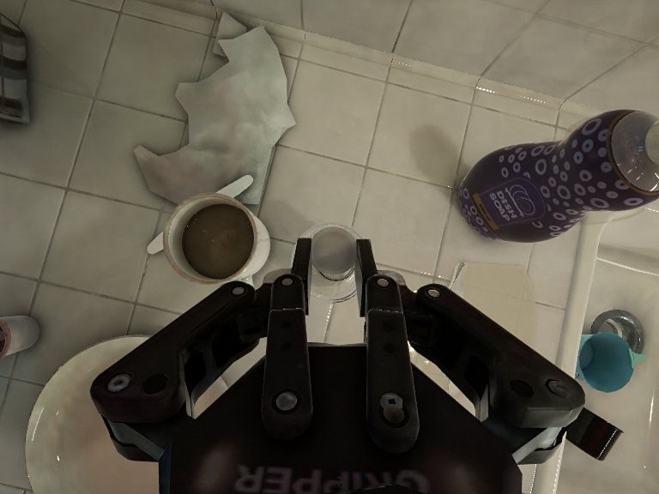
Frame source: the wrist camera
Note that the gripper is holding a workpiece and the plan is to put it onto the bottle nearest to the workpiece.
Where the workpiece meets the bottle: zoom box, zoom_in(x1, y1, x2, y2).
zoom_in(280, 190, 380, 290)
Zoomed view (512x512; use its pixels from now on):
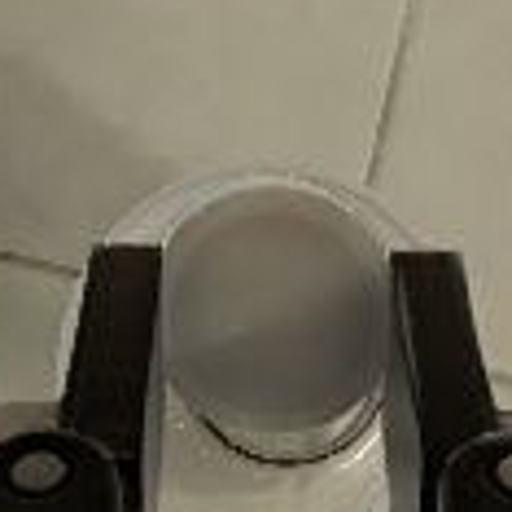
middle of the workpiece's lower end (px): (269,295)
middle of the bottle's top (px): (288,360)
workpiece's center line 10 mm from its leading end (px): (272,310)
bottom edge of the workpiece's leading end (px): (268,416)
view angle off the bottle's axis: 4°
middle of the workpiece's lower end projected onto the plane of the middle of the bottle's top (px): (256,308)

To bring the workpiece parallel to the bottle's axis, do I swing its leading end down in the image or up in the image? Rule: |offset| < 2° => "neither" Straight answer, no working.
down

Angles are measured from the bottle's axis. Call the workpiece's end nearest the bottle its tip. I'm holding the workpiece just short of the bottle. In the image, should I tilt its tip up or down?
Down

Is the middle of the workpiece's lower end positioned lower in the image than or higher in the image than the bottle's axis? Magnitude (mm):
higher, 6 mm

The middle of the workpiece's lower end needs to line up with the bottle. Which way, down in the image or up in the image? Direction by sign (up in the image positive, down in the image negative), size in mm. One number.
-6

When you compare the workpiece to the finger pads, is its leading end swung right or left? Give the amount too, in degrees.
left, 1°

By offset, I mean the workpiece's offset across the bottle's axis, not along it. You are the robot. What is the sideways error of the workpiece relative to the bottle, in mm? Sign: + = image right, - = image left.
-4 mm

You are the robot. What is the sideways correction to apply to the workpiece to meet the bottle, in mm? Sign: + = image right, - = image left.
+4 mm
